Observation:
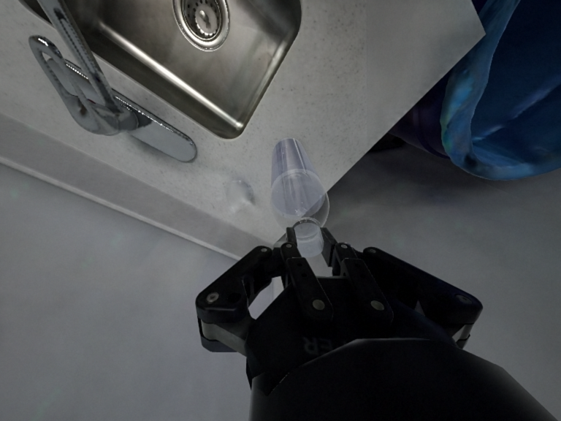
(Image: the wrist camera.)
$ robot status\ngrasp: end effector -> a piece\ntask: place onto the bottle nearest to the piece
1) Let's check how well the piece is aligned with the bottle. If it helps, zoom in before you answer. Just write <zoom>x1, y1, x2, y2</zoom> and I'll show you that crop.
<zoom>240, 180, 340, 280</zoom>
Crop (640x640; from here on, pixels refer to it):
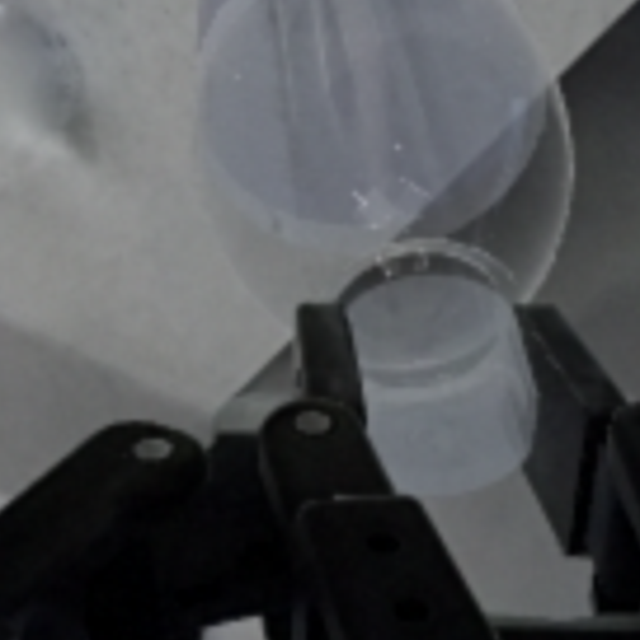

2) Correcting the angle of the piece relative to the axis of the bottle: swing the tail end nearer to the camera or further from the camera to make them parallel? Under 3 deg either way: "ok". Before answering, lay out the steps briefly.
If it were straight, the piece would be seen about 44° from end-on
It's seen about 45° from end-on
Its tail end leans 45 - 44 = 1° further from the camera, so its leading end points nearer to the camera
Answer: ok

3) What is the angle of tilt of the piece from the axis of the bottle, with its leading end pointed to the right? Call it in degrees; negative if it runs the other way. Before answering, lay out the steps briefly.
Leading end at (423, 346)
10 mm back along its center line: (432, 393)
If it were straight, that would be at (433, 392)
The difference has a component of 1.6 px to the left
At about 6.81 px/mm, that's 1.6 / 6.81 = 0.2 mm
Its tail end leans asin(0.2 / 10) = 1° that way, so its leading end points to the right
Answer: 1
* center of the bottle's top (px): (418, 330)
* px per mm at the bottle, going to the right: 6.5
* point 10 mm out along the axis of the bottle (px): (428, 375)
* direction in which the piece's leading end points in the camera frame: [-0.01, -0.59, 0.81]
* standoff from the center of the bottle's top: 1.9 mm
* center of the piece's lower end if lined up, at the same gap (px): (420, 338)
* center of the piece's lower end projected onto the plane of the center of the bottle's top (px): (421, 338)
